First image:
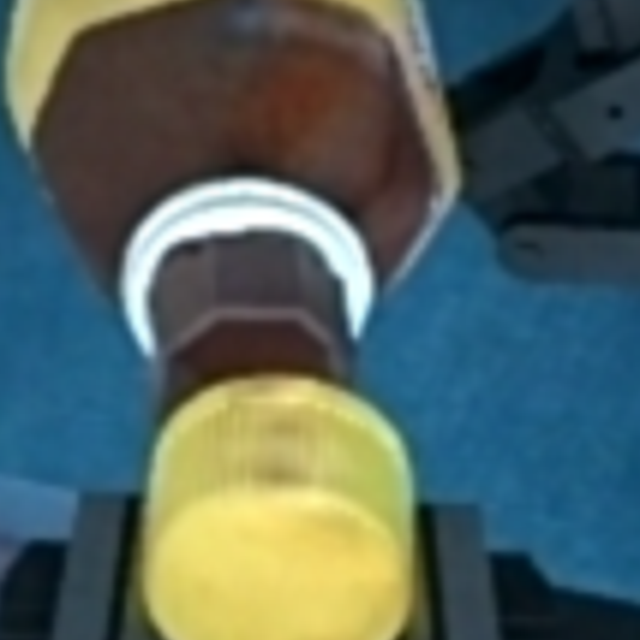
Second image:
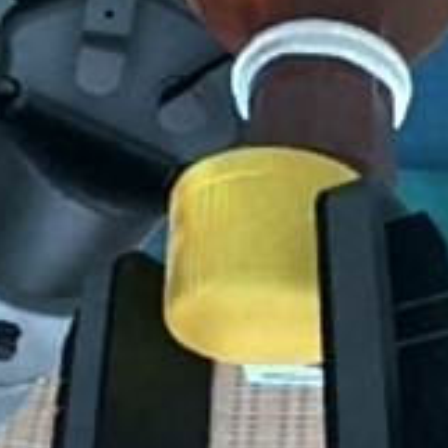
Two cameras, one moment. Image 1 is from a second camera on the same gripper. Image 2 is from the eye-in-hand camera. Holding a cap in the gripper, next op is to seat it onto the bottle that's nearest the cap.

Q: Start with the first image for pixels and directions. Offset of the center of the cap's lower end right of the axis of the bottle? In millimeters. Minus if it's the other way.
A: 1.7
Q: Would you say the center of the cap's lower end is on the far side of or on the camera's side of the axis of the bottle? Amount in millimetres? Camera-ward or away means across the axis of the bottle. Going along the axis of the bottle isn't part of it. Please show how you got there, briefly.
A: The first image: leading end at (277,481), bottle at (253,389)
The second image: leading end at (274,205), bottle at (317,188)
Let g be the gap along the axis, d the offset away from the first image's camera, and s the offset to the right in the first image
s ≈ 1.7 mm
In the first image it looks 10.6 mm out along the axis: 0.61 g + 0.79 d - 0.01 s = 10.6
In the second image it looks 2.7 mm out along the axis: 0.85 g - 0.44 d + 0.3 s = 2.7
Solving: g = 6.8 mm, d = 8.2 mm
Final answer: far side, 8.2 mm
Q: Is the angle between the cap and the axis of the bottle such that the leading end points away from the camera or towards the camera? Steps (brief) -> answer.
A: Leading end at (277,481)
10 mm back along its center line: (274,540)
If it were straight, that would be at (282,541)
The difference has a component of 1.9 px towards the camera
At about 6.74 px/mm, that's 1.9 / 6.74 = 0.3 mm
Its tail end leans asin(0.3 / 10) = 2° that way, so its leading end points away from the camera
Final answer: away
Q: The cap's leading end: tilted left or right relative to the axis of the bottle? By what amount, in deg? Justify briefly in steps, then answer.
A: Leading end at (277,481)
10 mm back along its center line: (274,540)
If it were straight, that would be at (282,541)
The difference has a component of 7.9 px left
At about 9.29 px/mm, that's 7.9 / 9.29 = 0.9 mm
Its tail end leans asin(0.9 / 10) = 5° that way, so its leading end points right
Final answer: right, 5°
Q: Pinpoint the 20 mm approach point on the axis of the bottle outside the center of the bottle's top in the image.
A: (263,507)
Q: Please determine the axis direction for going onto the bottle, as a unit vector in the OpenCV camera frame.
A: [-0.07, -0.67, 0.74]
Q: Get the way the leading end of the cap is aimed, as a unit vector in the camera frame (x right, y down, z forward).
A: [0.02, -0.65, 0.76]
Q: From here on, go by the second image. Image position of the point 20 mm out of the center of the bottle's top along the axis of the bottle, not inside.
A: (310,307)
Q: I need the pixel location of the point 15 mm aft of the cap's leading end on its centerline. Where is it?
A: (275,299)
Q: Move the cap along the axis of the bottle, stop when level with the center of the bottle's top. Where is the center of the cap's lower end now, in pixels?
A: (277,166)
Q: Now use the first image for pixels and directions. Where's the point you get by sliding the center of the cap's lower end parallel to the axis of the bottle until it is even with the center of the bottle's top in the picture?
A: (273,443)
